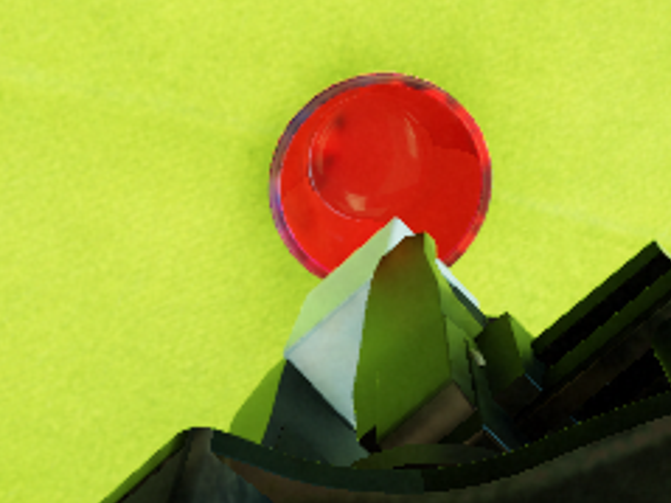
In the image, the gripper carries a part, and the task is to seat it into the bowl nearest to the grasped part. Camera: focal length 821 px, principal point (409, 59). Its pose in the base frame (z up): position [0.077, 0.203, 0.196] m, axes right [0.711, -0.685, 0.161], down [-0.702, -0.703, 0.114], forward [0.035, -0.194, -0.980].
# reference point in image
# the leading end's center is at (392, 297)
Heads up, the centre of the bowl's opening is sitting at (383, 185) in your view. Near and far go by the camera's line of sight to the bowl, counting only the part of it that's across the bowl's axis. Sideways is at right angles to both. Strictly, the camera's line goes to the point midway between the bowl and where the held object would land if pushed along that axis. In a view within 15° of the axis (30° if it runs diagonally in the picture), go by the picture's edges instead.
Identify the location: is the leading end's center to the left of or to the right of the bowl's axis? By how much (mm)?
Left, 6.7 mm

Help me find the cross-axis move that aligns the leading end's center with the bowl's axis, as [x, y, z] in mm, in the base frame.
[12.5, 12.5, 0.0]

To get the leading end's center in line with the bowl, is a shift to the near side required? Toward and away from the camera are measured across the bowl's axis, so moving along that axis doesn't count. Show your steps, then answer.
Leading end at (392, 297), bowl at (383, 185)
Gap along the axis ≈ 15.9 mm
Pushed straight in, it lands at (381, 267)
Its miss has a component of 74.6 px to the far side
Scale that way ≈ 4.57 px/mm
Offset = 74.6 / 4.57 = 16.3 mm
Final answer: Yes

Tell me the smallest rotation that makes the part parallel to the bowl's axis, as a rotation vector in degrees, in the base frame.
[7, 11, 0]

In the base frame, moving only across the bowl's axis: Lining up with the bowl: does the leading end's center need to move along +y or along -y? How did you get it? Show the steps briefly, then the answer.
Move right ≈ 6.7 mm, along [0.92, -0.39, 0.00]
Move to the far side ≈ -16.3 mm, along [-0.39, -0.92, 0.00]
y: 6.7 × -0.39 + -16.3 × -0.92 = 12.4 mm
Final answer: +y

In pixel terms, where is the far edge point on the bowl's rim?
(419, 275)

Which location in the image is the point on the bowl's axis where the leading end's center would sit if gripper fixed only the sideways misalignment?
(394, 207)

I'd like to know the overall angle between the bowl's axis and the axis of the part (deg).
13 deg
